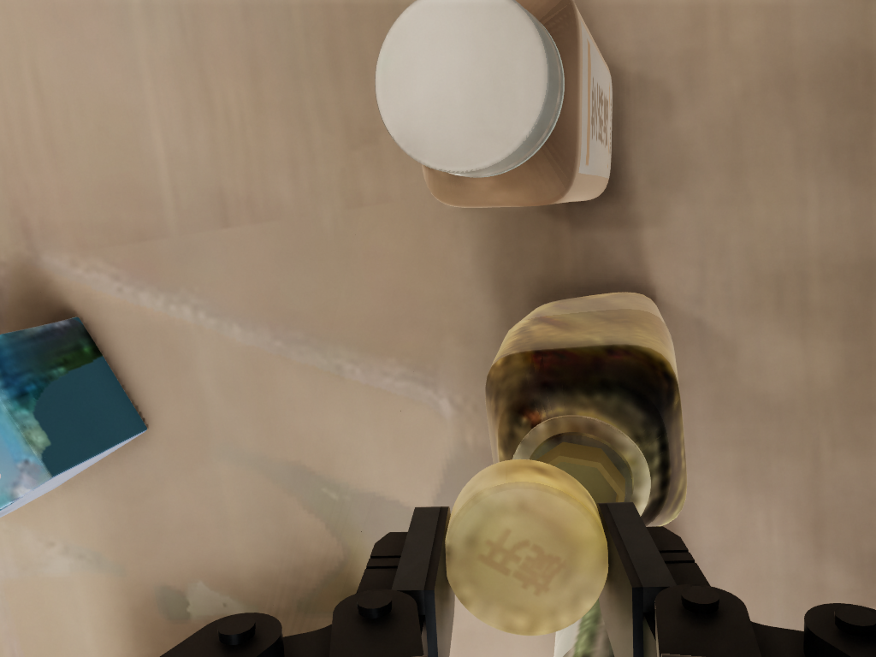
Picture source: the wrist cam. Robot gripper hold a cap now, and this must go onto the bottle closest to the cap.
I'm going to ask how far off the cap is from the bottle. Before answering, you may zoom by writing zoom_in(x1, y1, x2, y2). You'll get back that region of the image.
zoom_in(370, 277, 750, 657)
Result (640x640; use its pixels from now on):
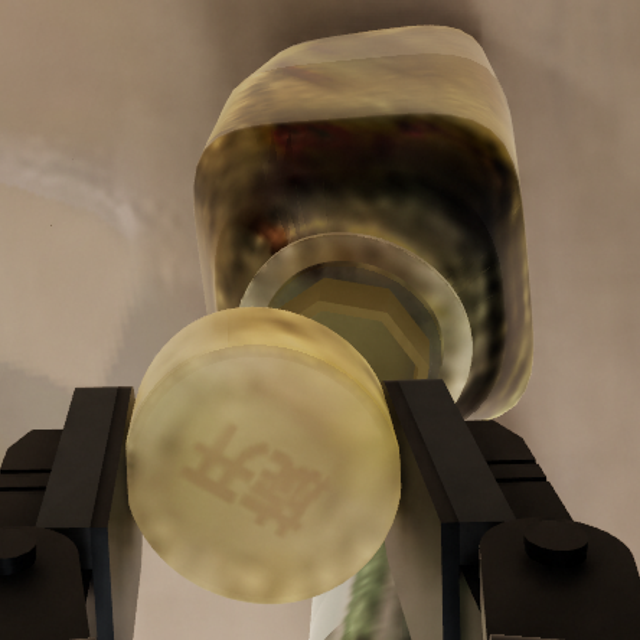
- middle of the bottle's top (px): (341, 382)
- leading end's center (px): (259, 427)
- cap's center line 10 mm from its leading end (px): (264, 458)
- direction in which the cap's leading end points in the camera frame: [0.06, -0.07, 1.00]
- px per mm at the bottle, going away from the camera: 6.6
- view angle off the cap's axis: 19°
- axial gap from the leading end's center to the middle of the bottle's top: 3.49 cm

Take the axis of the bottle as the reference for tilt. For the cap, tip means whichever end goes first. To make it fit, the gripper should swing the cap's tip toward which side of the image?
Right

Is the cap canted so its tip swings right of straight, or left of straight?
Left

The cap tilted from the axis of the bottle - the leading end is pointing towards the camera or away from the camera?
away

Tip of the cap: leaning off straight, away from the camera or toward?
Away

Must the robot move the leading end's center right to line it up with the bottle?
yes

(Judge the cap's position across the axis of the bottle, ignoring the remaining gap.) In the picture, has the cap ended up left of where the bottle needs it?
Yes

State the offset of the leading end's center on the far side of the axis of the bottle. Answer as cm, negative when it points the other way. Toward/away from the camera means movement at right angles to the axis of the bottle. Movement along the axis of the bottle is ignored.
-0.67
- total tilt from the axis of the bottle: 12°
